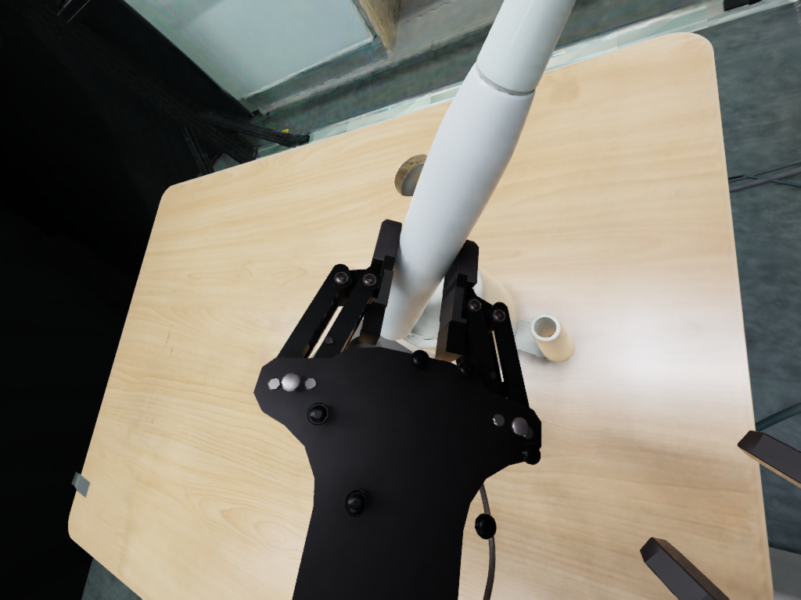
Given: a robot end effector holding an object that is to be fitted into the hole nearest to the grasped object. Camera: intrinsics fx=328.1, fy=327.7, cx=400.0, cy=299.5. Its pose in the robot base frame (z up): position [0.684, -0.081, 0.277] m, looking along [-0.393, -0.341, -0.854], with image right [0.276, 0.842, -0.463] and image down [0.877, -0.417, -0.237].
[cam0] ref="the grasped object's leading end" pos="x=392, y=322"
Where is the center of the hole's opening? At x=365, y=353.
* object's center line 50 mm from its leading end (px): x=411, y=281
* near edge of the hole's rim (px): x=358, y=371
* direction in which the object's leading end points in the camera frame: [-0.20, 0.45, 0.87]
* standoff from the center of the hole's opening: 65.6 mm
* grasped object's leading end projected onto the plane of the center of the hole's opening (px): x=377, y=355
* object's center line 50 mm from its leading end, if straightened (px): x=411, y=281

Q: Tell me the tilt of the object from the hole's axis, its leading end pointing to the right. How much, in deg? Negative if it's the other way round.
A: 0.0

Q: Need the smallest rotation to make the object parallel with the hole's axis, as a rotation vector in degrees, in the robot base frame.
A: [0, 0, 0]

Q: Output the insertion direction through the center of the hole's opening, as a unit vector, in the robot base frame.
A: [0.00, -0.65, -0.76]
